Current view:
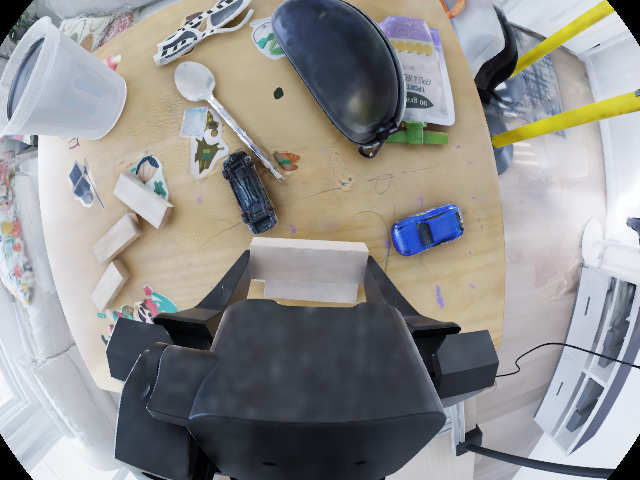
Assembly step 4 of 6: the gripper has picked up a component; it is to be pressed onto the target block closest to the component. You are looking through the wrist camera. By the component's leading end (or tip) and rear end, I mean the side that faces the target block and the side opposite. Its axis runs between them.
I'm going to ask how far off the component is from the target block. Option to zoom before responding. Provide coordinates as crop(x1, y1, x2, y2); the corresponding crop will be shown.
crop(220, 150, 390, 320)
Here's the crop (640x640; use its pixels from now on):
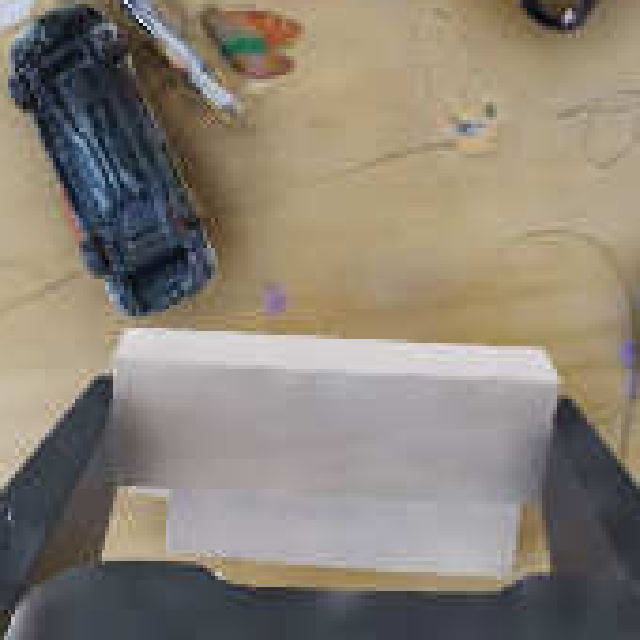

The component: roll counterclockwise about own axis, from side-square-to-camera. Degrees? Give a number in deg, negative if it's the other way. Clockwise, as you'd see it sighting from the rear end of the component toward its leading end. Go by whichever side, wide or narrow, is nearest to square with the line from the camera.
-5

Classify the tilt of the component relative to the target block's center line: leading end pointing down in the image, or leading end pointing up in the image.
Up

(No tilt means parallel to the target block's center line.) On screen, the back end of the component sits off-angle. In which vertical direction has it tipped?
Down

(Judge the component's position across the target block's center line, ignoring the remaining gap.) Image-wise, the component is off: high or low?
High

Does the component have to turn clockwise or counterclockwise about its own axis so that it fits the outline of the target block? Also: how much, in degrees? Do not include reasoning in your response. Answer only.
0°

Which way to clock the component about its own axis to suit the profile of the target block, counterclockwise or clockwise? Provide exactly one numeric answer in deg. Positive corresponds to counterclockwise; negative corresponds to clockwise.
0

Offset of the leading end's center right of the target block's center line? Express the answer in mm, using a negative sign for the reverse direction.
-0.4

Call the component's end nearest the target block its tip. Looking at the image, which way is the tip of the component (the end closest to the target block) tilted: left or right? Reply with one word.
left

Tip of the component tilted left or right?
Left
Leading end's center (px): [333, 399]
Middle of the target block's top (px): [342, 515]
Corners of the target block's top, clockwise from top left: [167, 443], [526, 470], [513, 581], [165, 554]
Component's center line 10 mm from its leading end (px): [333, 425]
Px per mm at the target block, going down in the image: 4.5
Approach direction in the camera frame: [0.01, -0.14, 0.99]

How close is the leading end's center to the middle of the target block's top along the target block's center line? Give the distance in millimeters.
Hard to tell at this size: probably 6 to 28 mm. A closer look would help.
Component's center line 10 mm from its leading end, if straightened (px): [329, 411]
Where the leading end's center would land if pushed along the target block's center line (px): [339, 378]
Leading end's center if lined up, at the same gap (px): [336, 552]
